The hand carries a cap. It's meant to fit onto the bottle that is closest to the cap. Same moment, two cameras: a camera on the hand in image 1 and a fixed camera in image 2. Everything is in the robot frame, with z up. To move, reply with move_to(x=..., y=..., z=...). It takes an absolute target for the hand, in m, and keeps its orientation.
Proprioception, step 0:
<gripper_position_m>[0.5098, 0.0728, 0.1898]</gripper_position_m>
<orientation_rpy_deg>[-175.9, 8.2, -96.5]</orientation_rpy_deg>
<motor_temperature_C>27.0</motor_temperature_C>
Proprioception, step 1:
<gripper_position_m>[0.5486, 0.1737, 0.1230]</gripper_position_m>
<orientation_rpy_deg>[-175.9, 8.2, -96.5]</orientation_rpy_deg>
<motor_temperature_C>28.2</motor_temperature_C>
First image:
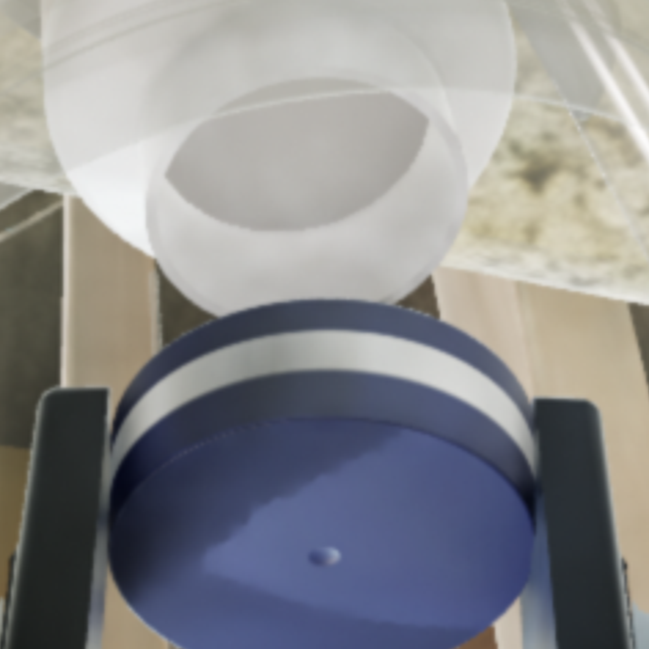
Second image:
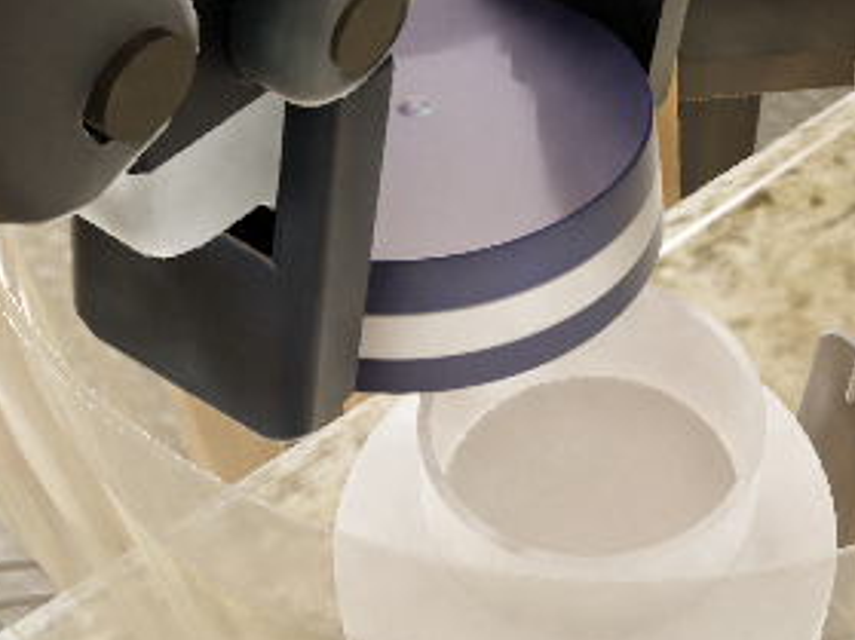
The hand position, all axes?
[0.5486, 0.1737, 0.1230]
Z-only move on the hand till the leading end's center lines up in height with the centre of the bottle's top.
move_to(x=0.5486, y=0.1737, z=0.1081)
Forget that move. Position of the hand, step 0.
[0.5098, 0.0728, 0.1898]
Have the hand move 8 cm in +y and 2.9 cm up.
move_to(x=0.5486, y=0.2537, z=0.1520)
